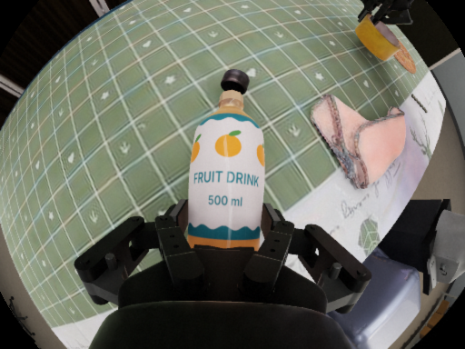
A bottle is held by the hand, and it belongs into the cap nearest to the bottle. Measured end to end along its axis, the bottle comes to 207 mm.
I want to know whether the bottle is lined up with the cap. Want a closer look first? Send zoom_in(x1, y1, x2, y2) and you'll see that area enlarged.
zoom_in(160, 60, 270, 170)
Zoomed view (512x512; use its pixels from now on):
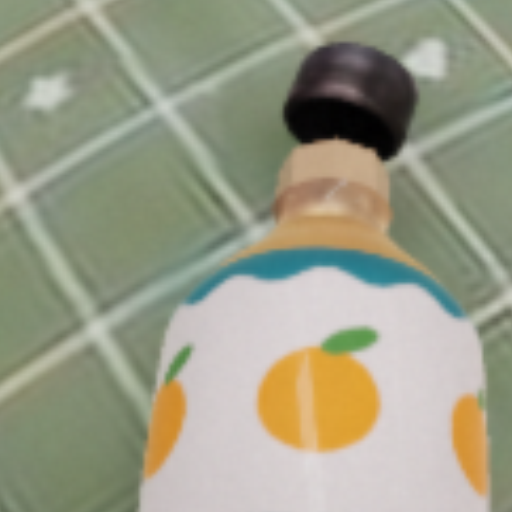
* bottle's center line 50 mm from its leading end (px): (321,370)
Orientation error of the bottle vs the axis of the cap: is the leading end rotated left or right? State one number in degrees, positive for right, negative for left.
-12
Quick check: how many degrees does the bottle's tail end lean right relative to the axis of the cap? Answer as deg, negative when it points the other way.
12
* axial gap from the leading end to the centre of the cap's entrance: 13.2 mm
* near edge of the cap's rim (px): (352,103)
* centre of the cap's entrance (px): (341,132)
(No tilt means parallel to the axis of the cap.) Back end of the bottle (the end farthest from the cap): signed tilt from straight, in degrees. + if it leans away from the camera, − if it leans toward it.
-11°
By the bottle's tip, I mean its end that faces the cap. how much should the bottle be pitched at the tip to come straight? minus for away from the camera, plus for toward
+11°
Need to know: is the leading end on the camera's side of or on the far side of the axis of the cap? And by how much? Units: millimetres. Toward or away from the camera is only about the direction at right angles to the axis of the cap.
camera's side, 2.8 mm
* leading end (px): (334,174)
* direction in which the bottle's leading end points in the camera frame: [0.05, -0.97, 0.26]
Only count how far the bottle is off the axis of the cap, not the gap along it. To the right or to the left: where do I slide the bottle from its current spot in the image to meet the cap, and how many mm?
To the left, 1.6 mm
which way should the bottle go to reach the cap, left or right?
left
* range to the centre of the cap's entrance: 20.2 cm
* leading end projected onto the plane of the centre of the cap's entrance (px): (350,129)
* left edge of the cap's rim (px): (288,115)
